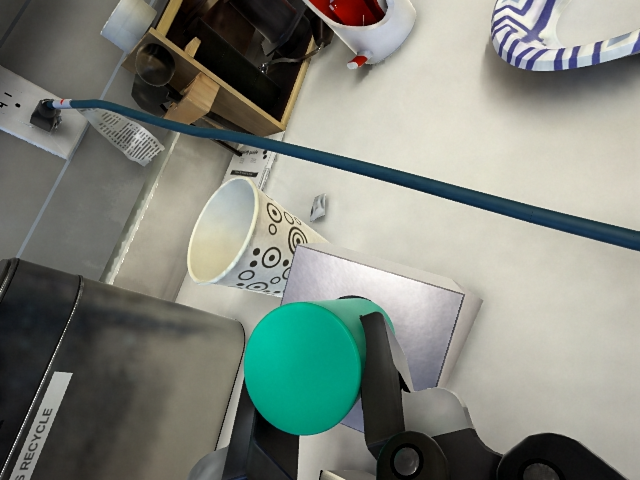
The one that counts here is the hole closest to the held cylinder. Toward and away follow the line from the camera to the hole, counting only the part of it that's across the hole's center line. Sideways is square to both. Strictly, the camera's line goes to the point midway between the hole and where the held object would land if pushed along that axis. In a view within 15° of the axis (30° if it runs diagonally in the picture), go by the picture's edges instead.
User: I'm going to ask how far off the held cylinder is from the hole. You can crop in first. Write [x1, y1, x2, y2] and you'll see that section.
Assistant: [250, 230, 500, 480]
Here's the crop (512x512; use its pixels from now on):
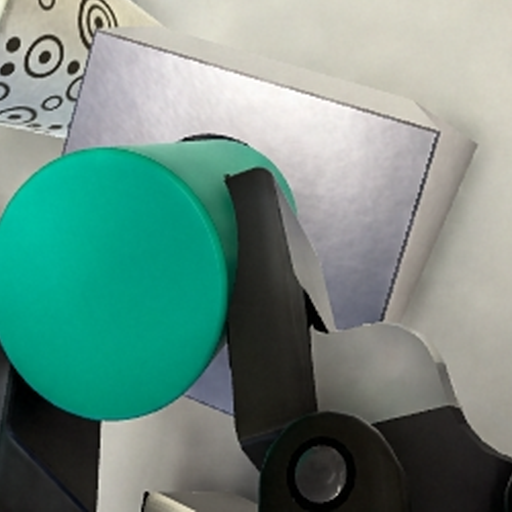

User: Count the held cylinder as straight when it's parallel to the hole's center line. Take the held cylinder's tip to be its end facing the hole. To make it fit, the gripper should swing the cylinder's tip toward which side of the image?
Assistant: Left

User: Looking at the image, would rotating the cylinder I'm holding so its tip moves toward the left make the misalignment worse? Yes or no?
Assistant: No
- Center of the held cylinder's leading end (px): (219, 219)

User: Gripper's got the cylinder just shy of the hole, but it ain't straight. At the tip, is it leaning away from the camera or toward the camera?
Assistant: Away

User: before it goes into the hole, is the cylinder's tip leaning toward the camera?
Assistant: no
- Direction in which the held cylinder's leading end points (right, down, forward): [0.33, 0.14, 0.93]
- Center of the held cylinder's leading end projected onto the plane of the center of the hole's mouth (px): (233, 196)
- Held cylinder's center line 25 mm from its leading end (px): (182, 236)
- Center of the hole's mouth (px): (210, 208)
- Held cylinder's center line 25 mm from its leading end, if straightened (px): (195, 260)
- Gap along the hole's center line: 19 mm

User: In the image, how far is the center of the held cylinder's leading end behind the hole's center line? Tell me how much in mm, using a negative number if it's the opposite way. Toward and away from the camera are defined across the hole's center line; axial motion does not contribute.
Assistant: -5

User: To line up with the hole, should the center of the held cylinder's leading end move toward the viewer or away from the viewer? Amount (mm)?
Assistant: Away, 5 mm
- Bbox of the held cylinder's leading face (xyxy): [145, 139, 298, 301]
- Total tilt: 10 degrees
